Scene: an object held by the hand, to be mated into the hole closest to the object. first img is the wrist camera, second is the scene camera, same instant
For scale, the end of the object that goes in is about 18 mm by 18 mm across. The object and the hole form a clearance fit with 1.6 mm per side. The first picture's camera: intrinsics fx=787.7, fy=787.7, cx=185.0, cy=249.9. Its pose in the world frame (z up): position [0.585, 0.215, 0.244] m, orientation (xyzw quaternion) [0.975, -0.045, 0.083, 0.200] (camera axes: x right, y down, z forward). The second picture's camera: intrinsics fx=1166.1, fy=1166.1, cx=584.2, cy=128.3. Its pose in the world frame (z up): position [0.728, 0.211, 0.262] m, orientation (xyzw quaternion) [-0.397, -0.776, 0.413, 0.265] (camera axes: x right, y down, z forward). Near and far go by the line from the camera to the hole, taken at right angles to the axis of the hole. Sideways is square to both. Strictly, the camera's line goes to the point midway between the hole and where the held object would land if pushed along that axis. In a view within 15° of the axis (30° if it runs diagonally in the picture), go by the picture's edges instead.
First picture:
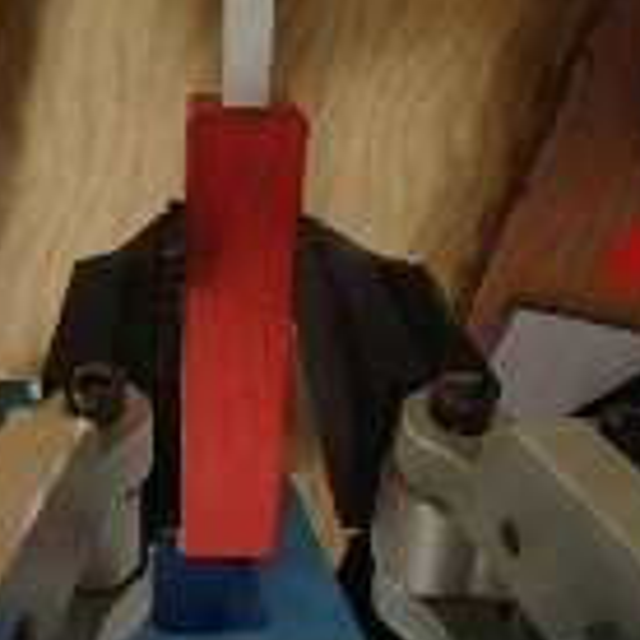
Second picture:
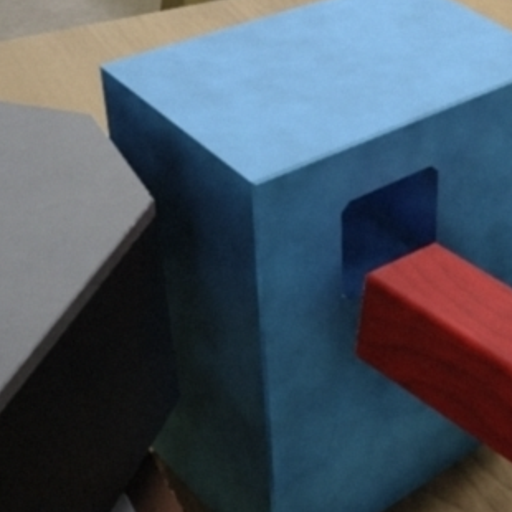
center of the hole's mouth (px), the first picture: (204, 586)
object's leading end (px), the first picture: (226, 528)
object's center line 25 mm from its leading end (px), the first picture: (230, 417)
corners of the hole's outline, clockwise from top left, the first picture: (141, 546), (246, 543), (274, 630), (155, 636)
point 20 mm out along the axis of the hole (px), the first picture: (219, 499)
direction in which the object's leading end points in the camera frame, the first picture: [-0.01, 0.93, 0.37]
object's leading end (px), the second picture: (392, 296)
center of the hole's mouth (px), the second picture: (390, 232)
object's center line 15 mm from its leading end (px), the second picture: (455, 337)
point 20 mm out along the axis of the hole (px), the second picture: (466, 287)
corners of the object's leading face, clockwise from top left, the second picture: (360, 270), (434, 236), (420, 320), (348, 358)
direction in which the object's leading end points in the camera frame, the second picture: [-0.79, -0.39, 0.47]
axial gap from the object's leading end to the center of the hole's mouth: 7 mm
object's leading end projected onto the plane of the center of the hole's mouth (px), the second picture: (368, 278)
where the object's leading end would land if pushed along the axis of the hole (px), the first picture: (221, 555)

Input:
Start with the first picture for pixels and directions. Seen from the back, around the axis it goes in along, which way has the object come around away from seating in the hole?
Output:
Clockwise

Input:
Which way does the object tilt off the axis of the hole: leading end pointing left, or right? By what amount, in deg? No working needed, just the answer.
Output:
6° right

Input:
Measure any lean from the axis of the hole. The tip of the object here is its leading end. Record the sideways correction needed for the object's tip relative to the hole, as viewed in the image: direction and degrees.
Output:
Left, 6°

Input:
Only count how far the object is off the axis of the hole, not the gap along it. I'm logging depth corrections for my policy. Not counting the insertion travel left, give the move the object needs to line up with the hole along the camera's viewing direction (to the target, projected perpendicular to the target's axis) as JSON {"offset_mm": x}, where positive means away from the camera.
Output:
{"offset_mm": -9}

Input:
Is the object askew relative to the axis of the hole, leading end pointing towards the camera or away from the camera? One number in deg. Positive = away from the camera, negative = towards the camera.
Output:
1

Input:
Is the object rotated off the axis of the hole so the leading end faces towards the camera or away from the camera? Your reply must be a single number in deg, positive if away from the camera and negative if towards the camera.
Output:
1
